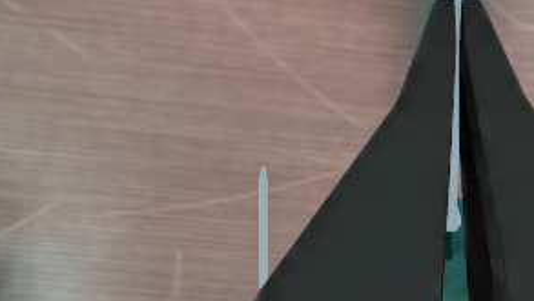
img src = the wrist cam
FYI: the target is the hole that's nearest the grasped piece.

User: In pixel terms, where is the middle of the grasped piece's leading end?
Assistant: (449, 227)
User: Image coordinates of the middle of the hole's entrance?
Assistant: (438, 242)
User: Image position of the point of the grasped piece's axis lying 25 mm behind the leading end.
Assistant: (452, 142)
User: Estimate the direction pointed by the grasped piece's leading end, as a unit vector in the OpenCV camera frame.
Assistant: [-0.04, 0.76, 0.65]
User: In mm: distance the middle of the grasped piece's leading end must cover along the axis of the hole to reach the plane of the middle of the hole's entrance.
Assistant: 3 mm
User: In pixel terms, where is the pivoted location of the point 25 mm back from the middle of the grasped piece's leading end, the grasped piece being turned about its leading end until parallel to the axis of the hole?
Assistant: (451, 149)
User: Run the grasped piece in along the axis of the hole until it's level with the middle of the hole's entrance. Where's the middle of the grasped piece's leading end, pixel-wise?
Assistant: (449, 236)
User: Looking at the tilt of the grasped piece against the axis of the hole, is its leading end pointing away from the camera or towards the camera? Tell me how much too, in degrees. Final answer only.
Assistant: 4° towards
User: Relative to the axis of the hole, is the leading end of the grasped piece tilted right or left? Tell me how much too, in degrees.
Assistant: 0°
